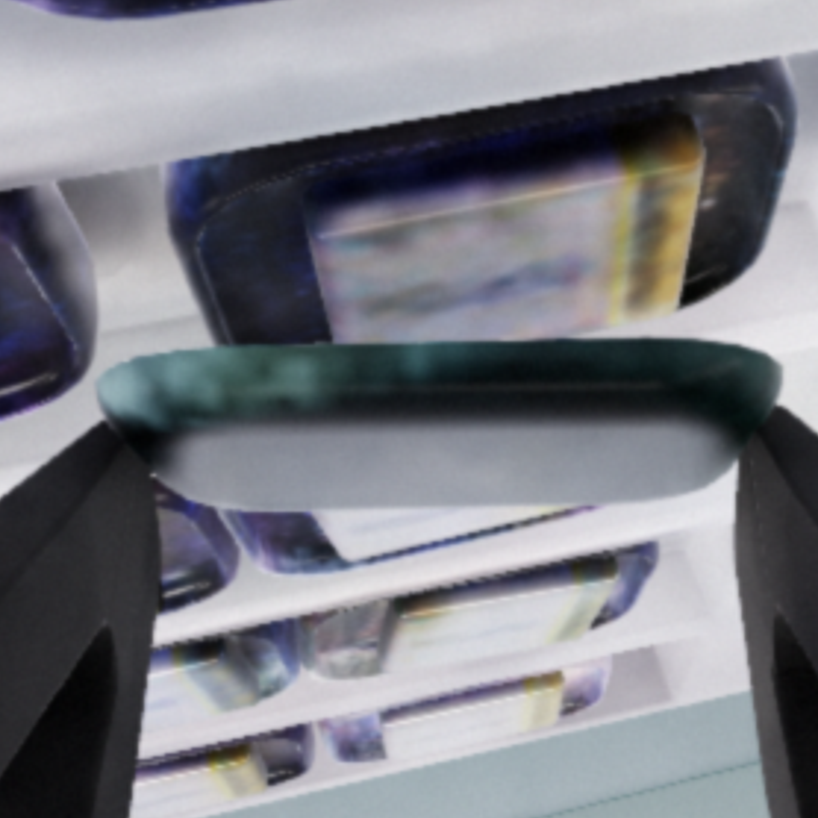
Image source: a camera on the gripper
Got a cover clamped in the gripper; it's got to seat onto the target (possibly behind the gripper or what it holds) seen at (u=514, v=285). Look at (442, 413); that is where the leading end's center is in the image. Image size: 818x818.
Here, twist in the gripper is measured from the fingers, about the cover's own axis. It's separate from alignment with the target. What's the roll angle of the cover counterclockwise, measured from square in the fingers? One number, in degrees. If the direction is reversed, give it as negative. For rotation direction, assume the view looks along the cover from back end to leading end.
0

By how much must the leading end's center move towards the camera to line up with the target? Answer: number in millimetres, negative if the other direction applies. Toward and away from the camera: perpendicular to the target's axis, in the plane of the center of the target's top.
-2

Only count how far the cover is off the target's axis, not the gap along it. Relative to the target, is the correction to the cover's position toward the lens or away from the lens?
Away from the lens

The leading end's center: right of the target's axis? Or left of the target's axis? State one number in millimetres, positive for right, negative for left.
-7

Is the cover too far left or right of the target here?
left

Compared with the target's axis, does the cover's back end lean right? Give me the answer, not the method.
No

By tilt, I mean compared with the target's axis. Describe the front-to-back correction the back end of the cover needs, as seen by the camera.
Leaning toward the camera

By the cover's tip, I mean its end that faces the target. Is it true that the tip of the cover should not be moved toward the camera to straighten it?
Yes
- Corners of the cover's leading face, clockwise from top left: (61, 348), (811, 332), (724, 462), (171, 473)
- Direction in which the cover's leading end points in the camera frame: [-0.02, -0.89, 0.45]
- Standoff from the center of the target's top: 9 mm
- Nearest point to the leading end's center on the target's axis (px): (544, 398)
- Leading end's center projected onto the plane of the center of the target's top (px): (417, 298)
